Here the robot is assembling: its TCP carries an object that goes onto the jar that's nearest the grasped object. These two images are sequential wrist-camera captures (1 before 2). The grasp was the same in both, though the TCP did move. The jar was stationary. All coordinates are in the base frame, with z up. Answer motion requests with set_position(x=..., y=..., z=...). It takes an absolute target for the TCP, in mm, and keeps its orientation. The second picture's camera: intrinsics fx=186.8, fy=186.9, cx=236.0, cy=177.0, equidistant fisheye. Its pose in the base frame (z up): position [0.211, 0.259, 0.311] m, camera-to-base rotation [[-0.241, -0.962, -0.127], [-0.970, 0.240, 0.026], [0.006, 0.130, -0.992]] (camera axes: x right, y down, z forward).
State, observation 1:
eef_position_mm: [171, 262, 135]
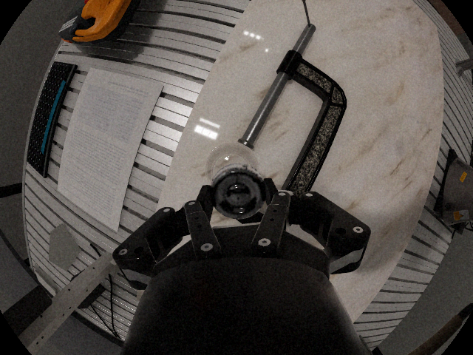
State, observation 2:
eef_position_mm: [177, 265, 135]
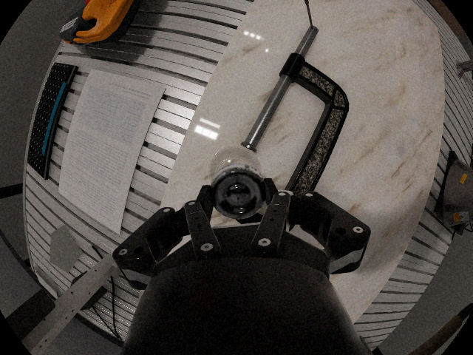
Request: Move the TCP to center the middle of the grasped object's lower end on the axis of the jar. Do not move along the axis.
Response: set_position(x=185, y=267, z=135)

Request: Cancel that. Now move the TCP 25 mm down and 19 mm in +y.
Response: set_position(x=177, y=284, z=110)

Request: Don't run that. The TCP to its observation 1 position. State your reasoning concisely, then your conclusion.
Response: Now at [177, 265, 135]
Move by [-6, -3, 0]
x: 177 - 6 = 171
y: 265 - 3 = 262
z: 135 + 0 = 135
So: set_position(x=171, y=262, z=135)
